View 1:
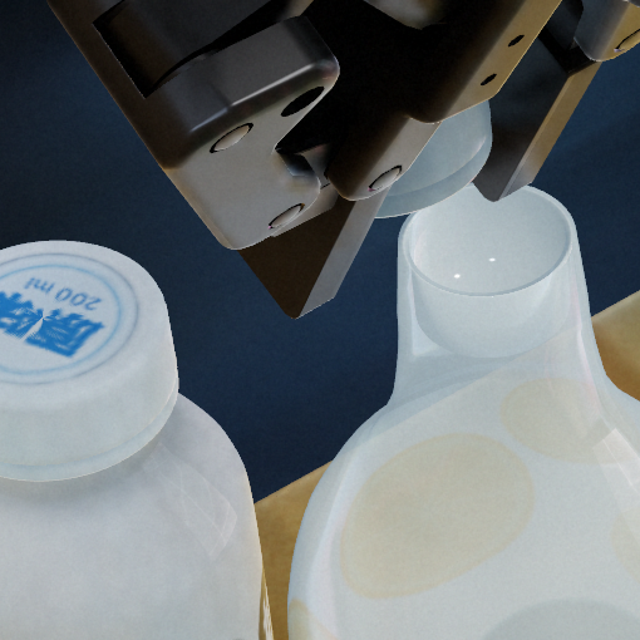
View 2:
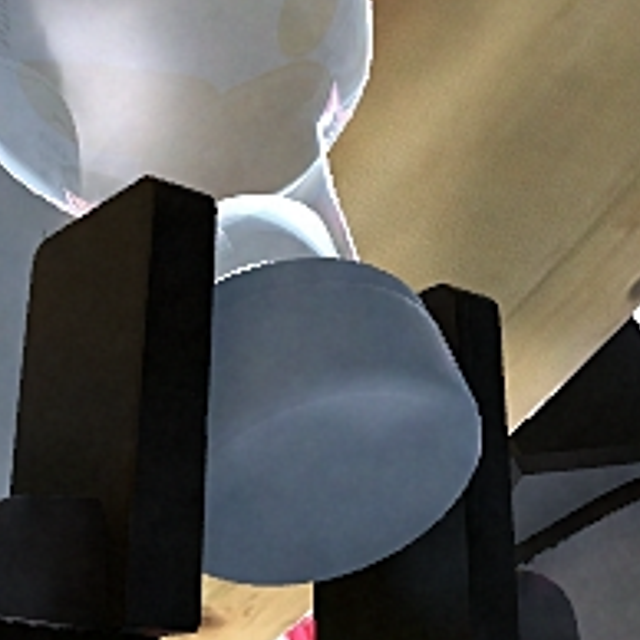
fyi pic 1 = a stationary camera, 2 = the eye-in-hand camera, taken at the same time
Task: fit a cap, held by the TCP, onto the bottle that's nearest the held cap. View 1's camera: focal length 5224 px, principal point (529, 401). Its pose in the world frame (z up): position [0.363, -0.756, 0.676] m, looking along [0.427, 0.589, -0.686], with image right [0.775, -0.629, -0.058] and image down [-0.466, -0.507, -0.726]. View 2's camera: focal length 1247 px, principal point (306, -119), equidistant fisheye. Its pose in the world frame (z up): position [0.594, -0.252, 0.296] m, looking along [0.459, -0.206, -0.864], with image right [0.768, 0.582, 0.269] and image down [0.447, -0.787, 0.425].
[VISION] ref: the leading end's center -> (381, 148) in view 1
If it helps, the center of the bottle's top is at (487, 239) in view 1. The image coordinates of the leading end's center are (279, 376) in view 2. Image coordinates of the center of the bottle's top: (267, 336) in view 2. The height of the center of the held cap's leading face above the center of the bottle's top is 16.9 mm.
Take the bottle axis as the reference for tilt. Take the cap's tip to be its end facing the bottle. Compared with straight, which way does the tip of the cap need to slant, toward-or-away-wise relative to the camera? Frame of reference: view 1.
Away from the camera
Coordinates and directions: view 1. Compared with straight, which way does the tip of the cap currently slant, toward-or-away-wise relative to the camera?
Toward the camera
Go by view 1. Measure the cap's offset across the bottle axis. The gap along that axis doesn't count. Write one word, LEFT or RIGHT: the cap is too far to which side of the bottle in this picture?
LEFT
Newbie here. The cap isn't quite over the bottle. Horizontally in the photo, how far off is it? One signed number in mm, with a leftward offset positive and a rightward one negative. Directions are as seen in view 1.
+13.1 mm
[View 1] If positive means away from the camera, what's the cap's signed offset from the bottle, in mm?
+1.2 mm
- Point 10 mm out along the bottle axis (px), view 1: (482, 184)
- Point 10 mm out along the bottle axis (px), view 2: (291, 401)
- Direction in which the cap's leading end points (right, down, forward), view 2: [-0.29, -0.39, 0.87]
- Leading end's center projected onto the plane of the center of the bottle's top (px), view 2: (238, 257)
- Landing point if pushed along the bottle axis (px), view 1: (391, 242)
